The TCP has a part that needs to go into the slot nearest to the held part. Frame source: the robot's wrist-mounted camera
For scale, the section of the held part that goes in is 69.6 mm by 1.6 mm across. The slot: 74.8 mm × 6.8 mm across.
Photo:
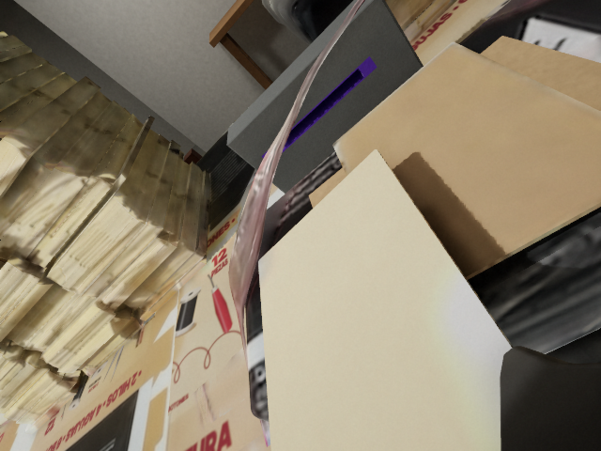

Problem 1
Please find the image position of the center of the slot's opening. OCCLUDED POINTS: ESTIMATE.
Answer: (315,114)
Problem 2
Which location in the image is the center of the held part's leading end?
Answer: (312,211)
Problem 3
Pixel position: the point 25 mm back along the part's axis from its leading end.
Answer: (324,254)
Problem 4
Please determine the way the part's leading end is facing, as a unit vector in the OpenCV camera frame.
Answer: [-0.14, -0.64, 0.76]
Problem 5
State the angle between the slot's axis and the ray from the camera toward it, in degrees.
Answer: 23
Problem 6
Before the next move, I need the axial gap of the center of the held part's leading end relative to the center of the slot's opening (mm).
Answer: 104.5
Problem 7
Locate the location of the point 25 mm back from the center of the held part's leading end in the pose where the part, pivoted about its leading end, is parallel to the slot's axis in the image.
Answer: (323,254)
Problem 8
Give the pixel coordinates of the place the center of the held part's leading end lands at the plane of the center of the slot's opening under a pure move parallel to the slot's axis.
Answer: (287,114)
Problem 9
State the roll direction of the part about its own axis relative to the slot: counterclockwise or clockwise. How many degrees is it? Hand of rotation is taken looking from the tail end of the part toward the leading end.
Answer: 6 degrees counterclockwise
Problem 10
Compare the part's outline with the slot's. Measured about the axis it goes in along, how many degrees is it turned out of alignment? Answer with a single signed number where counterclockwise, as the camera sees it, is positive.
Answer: +6 degrees
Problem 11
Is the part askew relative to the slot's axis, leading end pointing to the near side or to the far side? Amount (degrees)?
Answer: 1 degree to the near side
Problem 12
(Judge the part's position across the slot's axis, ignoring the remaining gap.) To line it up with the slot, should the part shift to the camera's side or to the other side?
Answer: the other side
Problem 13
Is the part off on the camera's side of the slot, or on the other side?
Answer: the camera's side
